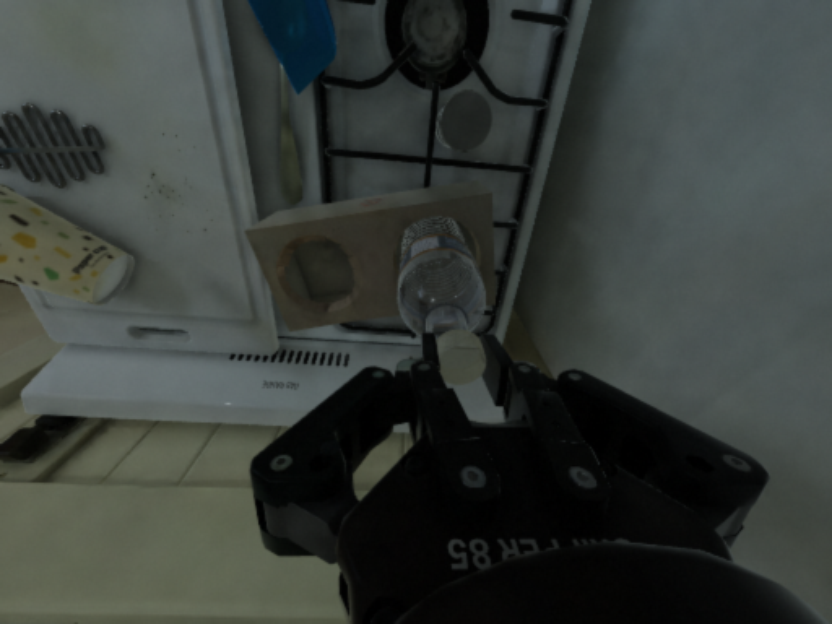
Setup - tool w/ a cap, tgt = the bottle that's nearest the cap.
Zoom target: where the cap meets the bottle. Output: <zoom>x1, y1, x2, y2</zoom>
<zoom>360, 250, 530, 420</zoom>
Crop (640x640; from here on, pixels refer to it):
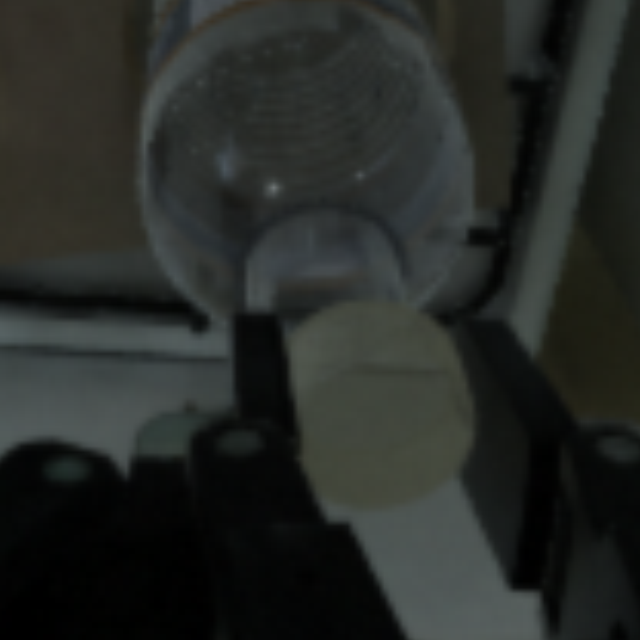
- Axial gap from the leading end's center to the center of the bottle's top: 13.8 mm
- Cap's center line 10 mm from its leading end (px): (375, 423)
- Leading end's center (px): (365, 381)

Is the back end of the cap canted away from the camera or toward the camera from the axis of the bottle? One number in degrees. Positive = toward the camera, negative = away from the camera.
2
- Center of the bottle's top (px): (327, 315)

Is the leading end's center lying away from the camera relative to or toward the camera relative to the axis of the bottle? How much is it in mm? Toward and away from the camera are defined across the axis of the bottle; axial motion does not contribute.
Away, 3.0 mm
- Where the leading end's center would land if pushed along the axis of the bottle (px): (354, 327)
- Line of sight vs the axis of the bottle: 34°
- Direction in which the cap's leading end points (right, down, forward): [-0.02, -0.46, 0.89]
